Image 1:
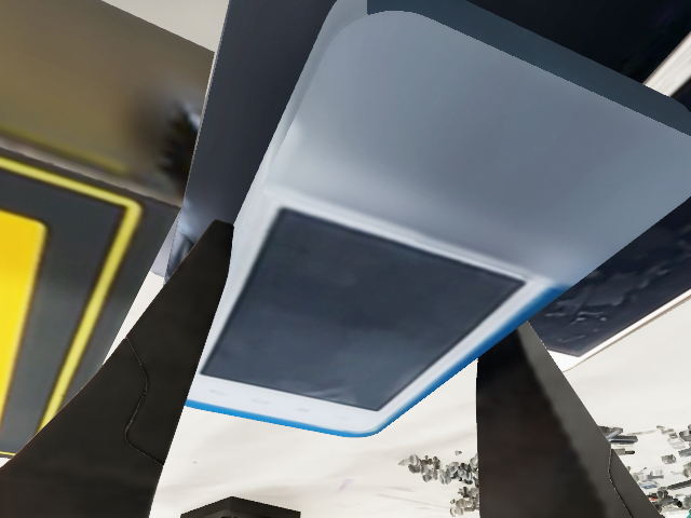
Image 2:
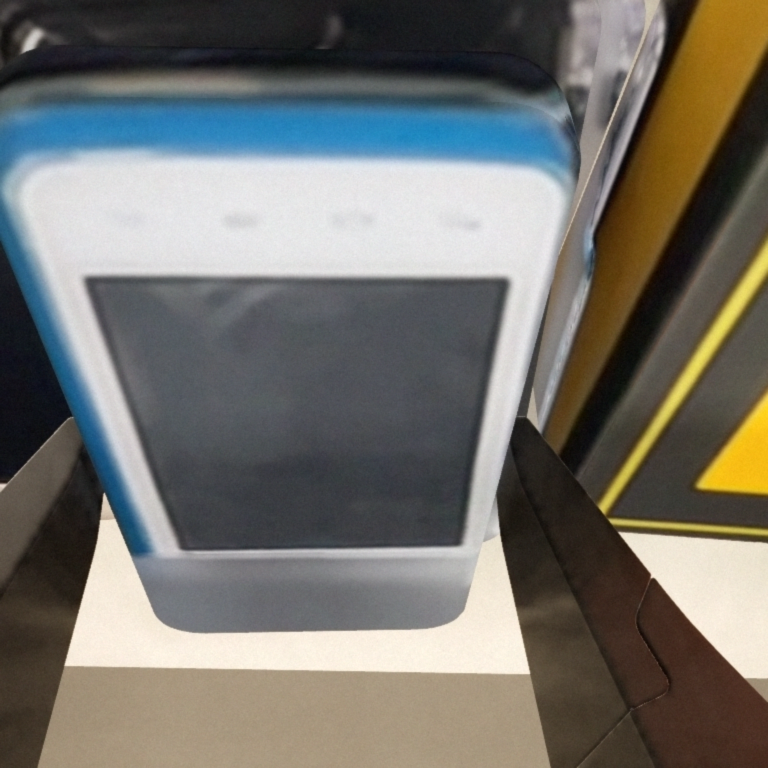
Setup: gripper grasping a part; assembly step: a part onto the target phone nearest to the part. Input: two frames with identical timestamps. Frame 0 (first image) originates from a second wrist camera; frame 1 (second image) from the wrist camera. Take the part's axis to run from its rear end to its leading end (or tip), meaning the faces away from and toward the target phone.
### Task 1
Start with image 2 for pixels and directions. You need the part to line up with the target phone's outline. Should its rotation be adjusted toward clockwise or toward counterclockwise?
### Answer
It should be adjusted toward counterclockwise.
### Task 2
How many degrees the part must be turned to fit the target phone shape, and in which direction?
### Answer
3° counterclockwise
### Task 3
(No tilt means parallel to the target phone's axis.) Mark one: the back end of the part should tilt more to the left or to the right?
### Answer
left
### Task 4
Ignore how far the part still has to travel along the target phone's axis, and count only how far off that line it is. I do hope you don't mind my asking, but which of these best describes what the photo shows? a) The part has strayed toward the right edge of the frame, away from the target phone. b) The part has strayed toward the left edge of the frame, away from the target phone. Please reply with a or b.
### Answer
b
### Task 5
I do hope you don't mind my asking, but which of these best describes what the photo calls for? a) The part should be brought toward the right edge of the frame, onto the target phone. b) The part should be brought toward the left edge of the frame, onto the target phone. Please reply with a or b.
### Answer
a
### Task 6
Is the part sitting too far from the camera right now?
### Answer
No
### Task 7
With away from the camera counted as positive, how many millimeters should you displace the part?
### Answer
9.1 mm
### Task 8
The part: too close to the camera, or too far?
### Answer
Too close
